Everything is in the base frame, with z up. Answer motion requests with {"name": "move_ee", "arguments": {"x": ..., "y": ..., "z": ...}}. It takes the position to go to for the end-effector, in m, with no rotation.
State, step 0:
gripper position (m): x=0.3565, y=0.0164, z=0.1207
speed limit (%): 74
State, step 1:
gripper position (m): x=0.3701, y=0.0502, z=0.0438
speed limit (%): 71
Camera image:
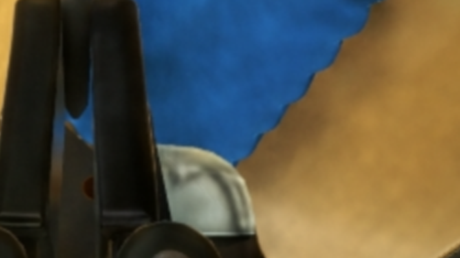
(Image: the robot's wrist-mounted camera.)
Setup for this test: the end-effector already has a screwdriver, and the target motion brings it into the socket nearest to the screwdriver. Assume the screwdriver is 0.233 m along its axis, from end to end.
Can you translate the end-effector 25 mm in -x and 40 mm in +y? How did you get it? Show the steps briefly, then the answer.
Now at x=0.3701, y=0.0502, z=0.0438
Move by x=-0.0250, y=0.0400, z=0.0000
x: 0.3701 - 0.0250 = 0.3451
y: 0.0502 + 0.0400 = 0.0902
z: 0.0438 + 0.0000 = 0.0438
Answer: {"name": "move_ee", "arguments": {"x": 0.3451, "y": 0.0902, "z": 0.0438}}
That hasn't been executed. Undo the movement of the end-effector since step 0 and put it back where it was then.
{"name": "move_ee", "arguments": {"x": 0.3565, "y": 0.0164, "z": 0.1207}}
